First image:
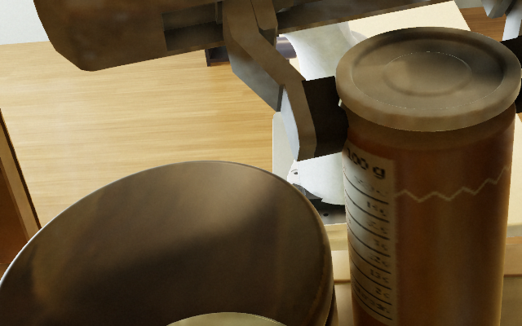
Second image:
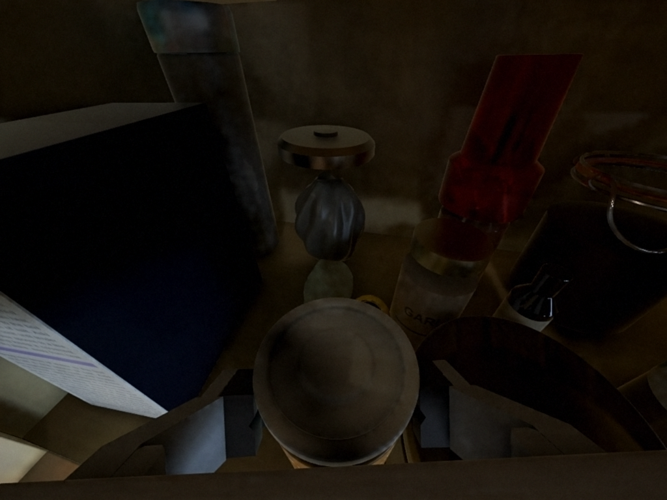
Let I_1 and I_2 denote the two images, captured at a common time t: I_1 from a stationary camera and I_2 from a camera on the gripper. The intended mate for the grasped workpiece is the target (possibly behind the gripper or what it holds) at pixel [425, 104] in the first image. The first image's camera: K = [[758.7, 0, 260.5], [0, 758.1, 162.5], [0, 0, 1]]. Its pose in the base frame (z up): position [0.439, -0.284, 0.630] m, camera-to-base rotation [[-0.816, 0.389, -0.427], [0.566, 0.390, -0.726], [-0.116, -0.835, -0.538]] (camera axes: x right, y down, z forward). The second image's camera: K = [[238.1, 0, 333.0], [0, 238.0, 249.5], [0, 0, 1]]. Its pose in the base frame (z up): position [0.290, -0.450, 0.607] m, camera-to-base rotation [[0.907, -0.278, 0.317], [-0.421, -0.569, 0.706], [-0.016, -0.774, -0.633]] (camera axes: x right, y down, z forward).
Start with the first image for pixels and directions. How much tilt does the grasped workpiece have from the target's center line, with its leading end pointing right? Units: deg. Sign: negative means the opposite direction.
-1
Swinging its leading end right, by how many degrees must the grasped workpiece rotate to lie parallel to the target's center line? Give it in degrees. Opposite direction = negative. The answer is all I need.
1
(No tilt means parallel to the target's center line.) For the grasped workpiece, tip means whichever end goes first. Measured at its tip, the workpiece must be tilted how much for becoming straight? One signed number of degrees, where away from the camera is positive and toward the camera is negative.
-3°
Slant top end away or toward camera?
away
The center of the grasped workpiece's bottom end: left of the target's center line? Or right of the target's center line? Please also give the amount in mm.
0.2 mm right
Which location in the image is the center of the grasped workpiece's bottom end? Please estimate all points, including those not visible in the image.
[426, 81]
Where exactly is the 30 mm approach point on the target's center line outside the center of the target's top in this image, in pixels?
[425, 3]
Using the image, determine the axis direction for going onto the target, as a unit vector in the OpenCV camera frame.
[0.12, 0.83, 0.54]
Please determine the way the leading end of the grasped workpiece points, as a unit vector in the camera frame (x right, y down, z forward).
[0.11, 0.80, 0.59]
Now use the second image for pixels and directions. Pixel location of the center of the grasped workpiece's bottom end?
[335, 364]
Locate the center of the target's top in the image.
[336, 375]
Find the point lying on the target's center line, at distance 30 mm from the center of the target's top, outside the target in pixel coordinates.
[335, 323]
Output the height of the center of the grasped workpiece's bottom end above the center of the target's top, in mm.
7.4
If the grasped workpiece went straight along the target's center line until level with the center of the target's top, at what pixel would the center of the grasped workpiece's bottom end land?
[336, 374]
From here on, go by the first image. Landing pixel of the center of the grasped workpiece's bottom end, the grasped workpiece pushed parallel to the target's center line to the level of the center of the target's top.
[426, 105]
